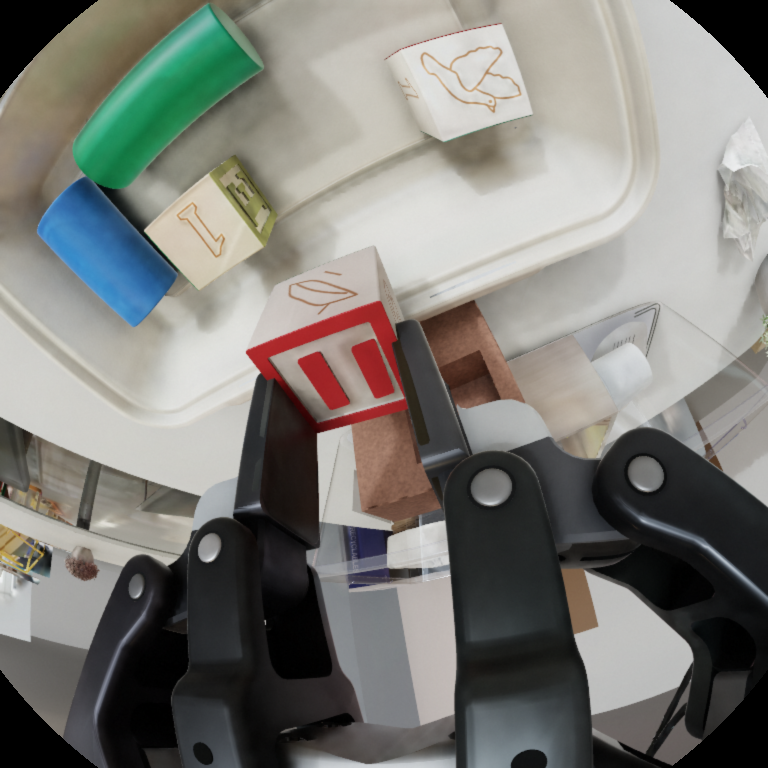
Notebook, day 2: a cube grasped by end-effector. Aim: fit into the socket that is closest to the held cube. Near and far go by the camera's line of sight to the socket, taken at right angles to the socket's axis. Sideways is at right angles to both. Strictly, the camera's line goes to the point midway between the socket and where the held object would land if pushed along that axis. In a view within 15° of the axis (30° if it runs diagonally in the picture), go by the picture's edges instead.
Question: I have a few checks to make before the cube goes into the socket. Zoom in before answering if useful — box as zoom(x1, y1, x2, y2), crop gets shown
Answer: zoom(200, 160, 590, 550)
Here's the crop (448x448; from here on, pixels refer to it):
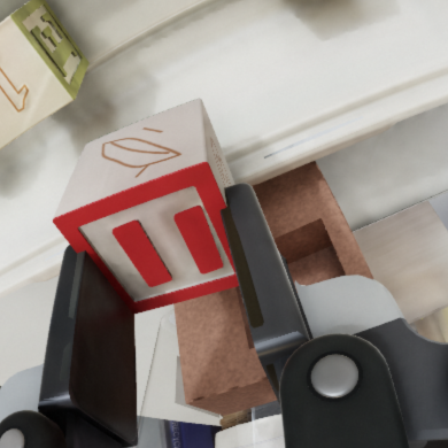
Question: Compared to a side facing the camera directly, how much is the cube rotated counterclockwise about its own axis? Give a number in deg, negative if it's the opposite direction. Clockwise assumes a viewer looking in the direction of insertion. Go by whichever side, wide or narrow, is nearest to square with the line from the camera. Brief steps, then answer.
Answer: Across its leading end, its midline runs from x=133, y=268 to x=247, y=234
Square to the camera, that would run from x=134, y=282 to x=242, y=222
So it's rolled about 19° clockwise
So: -19
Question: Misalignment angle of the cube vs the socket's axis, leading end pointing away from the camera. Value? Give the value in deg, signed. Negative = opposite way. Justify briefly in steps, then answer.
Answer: If it were straight, the cube would be seen about 45° from end-on
It's seen about 50° from end-on
Its rear end leans 50 - 45 = 5° farther from the camera, so its leading end points closer to the camera
So: -5
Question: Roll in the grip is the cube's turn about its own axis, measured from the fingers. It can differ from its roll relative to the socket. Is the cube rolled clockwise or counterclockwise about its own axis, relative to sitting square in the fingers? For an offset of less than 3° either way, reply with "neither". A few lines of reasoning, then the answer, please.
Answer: Across its leading end, its midline runs from x=133, y=268 to x=247, y=234
Square in the fingers, that would run from x=133, y=272 to x=246, y=231
So it's rolled about 5° clockwise
So: clockwise
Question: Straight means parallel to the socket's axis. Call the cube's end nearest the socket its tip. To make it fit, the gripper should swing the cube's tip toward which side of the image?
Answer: Right
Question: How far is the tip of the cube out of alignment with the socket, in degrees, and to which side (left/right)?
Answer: 12 degrees, left
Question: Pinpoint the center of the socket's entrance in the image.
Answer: x=288, y=280
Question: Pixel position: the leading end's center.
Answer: x=188, y=252
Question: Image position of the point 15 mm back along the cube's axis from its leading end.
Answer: x=162, y=205
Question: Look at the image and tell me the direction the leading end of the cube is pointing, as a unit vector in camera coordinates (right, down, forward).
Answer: [0.33, 0.67, 0.67]
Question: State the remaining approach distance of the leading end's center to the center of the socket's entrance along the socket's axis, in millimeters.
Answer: 37.6 mm
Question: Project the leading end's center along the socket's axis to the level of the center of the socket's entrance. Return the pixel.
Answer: x=249, y=310
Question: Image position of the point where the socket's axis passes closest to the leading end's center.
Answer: x=238, y=211
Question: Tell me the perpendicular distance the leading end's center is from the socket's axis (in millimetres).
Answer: 15.5
